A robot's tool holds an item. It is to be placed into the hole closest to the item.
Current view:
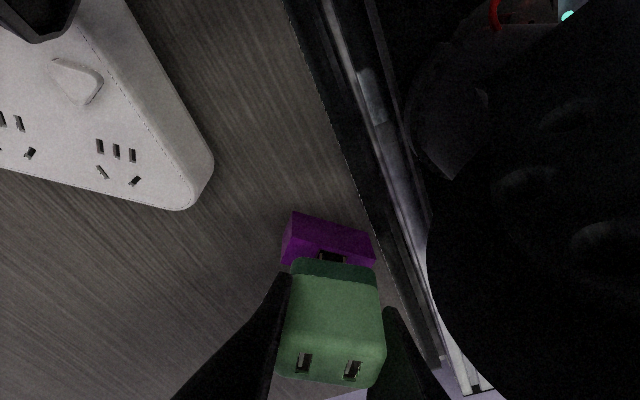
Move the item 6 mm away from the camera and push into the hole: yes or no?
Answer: No. Swing the item's rear end 7° right, pivoting on its leading end. Twist it 12° clockwise, as seen from its rear end. Then make that move, and slide it straight in.
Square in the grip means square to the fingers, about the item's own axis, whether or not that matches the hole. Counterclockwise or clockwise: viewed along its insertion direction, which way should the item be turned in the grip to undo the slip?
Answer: It should be turned clockwise in the grip.
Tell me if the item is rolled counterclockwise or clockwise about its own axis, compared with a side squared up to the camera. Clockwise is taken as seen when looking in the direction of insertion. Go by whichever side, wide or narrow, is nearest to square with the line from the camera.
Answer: Clockwise
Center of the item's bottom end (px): (331, 258)
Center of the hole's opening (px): (330, 258)
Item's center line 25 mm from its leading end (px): (330, 292)
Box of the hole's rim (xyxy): [315, 249, 346, 266]
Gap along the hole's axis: 7 mm
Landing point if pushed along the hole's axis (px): (330, 250)
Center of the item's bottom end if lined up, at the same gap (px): (332, 266)
